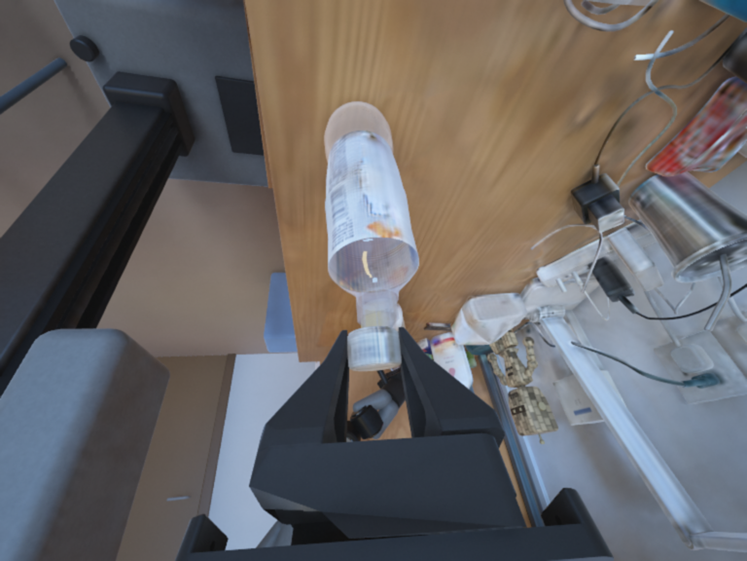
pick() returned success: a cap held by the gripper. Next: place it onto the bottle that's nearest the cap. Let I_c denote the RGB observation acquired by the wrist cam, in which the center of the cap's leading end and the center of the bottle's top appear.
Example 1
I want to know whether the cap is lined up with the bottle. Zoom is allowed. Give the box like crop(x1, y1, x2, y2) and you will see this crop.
crop(320, 290, 420, 390)
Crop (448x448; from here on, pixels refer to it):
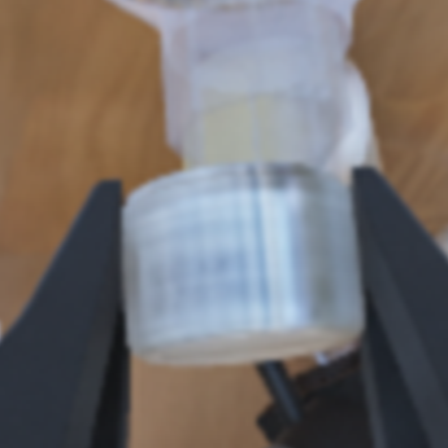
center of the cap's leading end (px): (234, 189)
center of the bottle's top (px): (261, 136)
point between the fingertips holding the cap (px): (237, 207)
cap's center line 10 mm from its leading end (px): (241, 270)
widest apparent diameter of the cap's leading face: 215 px
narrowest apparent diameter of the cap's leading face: 54 px
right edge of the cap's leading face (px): (341, 179)
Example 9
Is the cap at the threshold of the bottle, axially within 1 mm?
no
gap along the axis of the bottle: 7 mm
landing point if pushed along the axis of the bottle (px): (229, 142)
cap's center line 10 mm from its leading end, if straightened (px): (242, 266)
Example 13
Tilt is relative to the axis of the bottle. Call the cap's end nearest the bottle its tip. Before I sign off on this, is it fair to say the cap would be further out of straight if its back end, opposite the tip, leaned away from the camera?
Yes
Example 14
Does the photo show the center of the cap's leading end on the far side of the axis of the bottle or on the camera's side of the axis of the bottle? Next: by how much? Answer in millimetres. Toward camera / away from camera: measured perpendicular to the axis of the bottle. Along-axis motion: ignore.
1 mm to the far side
